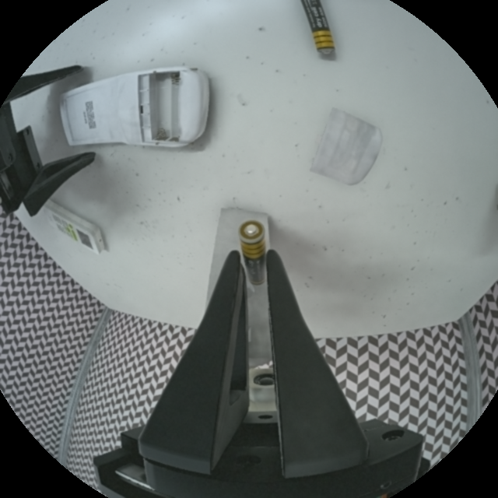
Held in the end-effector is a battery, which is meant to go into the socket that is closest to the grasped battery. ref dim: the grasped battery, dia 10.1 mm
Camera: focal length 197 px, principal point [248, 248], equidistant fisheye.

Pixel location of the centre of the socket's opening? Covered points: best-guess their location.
[243, 289]
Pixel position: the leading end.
[257, 277]
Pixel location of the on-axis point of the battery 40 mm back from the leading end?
[251, 234]
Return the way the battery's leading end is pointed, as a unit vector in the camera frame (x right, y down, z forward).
[0.09, 0.53, 0.84]
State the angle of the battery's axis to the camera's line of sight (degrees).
24°
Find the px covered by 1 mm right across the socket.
1.7
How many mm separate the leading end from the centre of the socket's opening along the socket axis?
8.6 mm
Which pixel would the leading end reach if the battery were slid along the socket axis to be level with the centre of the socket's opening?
[254, 285]
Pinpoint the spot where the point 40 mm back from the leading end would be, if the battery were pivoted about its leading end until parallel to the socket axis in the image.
[274, 224]
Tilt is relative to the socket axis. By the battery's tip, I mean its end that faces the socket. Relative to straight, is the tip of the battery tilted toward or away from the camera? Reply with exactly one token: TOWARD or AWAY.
AWAY
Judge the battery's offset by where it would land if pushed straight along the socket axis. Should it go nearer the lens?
Yes
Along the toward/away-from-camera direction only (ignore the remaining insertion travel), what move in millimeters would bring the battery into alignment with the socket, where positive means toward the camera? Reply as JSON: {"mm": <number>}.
{"mm": 4.9}
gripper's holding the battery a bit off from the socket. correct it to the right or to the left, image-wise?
to the left
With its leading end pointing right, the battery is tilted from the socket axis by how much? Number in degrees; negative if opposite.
+11
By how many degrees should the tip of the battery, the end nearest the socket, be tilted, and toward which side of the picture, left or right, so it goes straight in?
11° to the left
